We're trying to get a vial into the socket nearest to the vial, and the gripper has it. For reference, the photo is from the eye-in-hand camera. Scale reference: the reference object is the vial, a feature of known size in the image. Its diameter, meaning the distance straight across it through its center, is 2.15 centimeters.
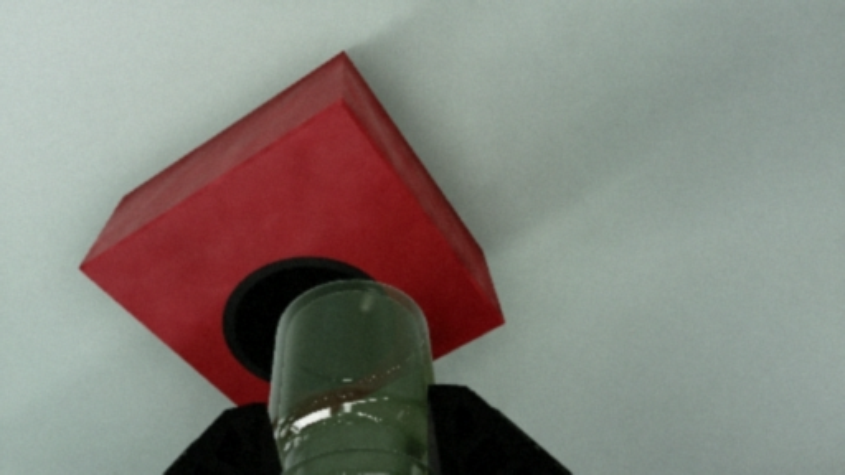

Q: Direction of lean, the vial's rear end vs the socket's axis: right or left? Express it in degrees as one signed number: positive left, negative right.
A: -1
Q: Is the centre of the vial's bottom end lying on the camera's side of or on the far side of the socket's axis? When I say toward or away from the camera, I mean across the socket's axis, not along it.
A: Camera's side
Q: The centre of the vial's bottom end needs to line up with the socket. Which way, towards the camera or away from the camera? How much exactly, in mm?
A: 3 mm away
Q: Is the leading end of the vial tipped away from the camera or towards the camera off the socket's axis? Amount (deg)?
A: 7° towards
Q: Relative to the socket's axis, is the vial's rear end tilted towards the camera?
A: No
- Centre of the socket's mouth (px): (310, 328)
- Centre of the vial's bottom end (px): (353, 332)
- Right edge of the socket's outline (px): (385, 329)
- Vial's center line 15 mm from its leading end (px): (354, 419)
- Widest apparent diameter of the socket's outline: 151 px
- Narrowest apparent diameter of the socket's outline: 116 px
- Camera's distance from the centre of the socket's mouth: 10.0 cm
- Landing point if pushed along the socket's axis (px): (353, 315)
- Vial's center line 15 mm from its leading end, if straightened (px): (353, 410)
